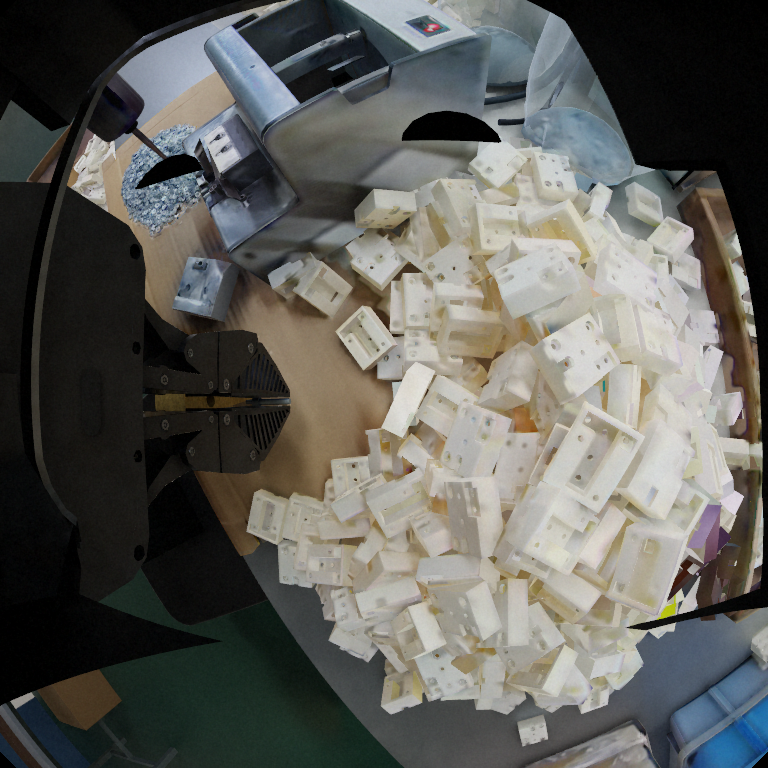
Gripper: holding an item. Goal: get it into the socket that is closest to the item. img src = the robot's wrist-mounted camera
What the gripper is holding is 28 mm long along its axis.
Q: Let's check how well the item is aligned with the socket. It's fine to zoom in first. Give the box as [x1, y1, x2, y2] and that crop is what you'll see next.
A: [200, 340, 330, 470]
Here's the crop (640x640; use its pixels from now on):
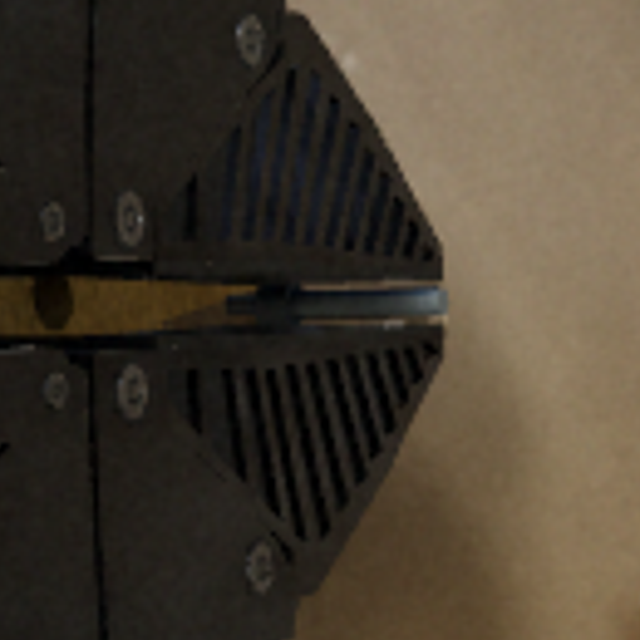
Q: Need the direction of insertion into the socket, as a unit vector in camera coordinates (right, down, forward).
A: [-0.98, 0.13, 0.13]
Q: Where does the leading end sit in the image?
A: [230, 304]
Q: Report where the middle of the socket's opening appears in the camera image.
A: [52, 296]
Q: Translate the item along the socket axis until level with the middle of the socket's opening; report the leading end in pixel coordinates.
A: [62, 326]
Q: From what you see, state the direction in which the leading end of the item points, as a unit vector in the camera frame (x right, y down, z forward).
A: [-0.99, 0.02, 0.13]
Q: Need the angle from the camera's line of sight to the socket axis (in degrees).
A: 55
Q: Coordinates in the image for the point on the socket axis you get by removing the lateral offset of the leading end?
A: [220, 273]
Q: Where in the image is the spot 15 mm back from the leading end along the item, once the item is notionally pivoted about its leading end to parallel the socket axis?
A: [339, 290]
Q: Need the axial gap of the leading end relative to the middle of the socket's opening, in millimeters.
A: 25.1
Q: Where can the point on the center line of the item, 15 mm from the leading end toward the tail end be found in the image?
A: [340, 304]
